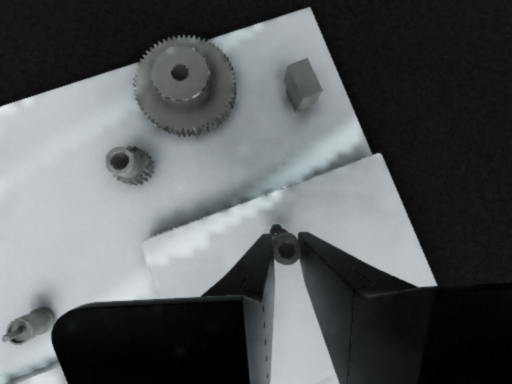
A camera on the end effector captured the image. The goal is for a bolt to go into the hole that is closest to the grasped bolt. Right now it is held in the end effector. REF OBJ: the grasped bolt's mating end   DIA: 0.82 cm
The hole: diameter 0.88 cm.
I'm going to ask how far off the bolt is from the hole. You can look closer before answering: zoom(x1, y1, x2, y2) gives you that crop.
zoom(220, 180, 320, 280)
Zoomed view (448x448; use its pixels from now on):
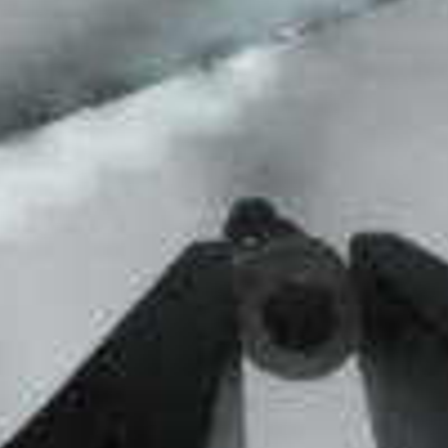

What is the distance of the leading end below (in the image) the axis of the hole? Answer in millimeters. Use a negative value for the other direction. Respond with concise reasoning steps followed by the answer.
Leading end at (275, 251), hole at (259, 230)
Gap along the axis ≈ 7.2 mm
Pushed straight in, it lands at (267, 246)
Its miss has a component of 15.8 px toward the bottom of the picture
Scale that way ≈ 7.94 px/mm
Offset = 15.8 / 7.94 = 2.0 mm
Answer: 2.0

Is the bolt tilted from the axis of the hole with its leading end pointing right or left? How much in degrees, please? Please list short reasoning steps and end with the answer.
Leading end at (275, 251)
20 mm back along its center line: (290, 293)
If it were straight, that would be at (302, 269)
The difference has a component of 11.6 px left
At about 9.74 px/mm, that's 11.6 / 9.74 = 1.2 mm
Its back end leans asin(1.2 / 20) = 3° that way, so its leading end points right
Answer: 3° right

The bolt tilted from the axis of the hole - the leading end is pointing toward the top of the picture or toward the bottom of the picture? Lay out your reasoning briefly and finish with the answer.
Leading end at (275, 251)
20 mm back along its center line: (290, 293)
If it were straight, that would be at (302, 269)
The difference has a component of 24.7 px toward the bottom of the picture
At about 9.94 px/mm, that's 24.7 / 9.94 = 2.5 mm
Its back end leans asin(2.5 / 20) = 7° that way, so its leading end points toward the top of the picture
Answer: up

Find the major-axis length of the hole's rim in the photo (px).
71

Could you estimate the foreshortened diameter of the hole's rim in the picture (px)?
69

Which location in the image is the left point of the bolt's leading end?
(240, 251)

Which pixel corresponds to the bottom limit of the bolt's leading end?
(275, 285)

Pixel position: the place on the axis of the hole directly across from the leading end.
(266, 234)

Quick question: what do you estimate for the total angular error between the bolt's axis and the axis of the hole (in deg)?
8
